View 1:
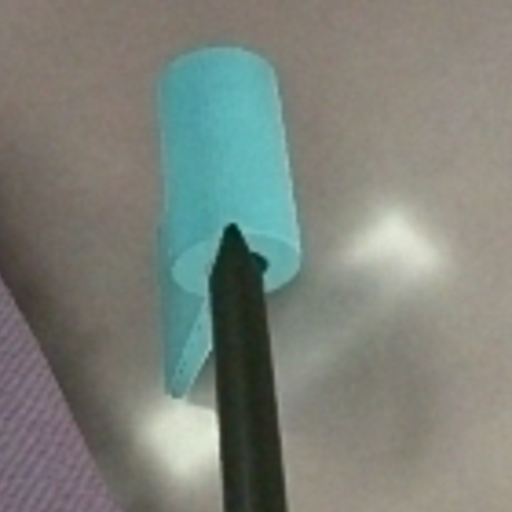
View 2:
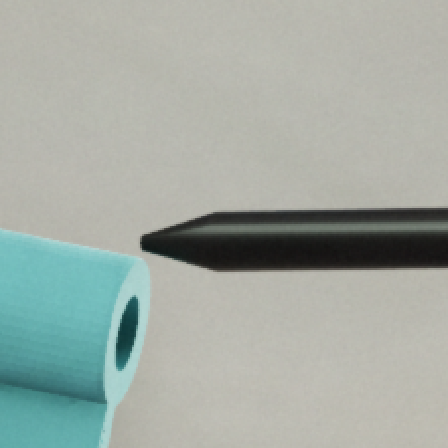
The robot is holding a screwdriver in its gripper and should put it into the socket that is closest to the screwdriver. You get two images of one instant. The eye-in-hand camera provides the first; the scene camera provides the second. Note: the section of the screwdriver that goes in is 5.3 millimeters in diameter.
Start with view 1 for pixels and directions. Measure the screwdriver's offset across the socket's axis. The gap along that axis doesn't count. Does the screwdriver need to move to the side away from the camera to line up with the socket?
Yes

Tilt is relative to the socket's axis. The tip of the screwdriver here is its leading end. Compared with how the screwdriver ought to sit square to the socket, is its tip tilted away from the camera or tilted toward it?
Away from the camera

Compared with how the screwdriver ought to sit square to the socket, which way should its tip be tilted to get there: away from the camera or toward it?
Toward it

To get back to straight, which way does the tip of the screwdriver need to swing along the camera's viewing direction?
Toward the camera
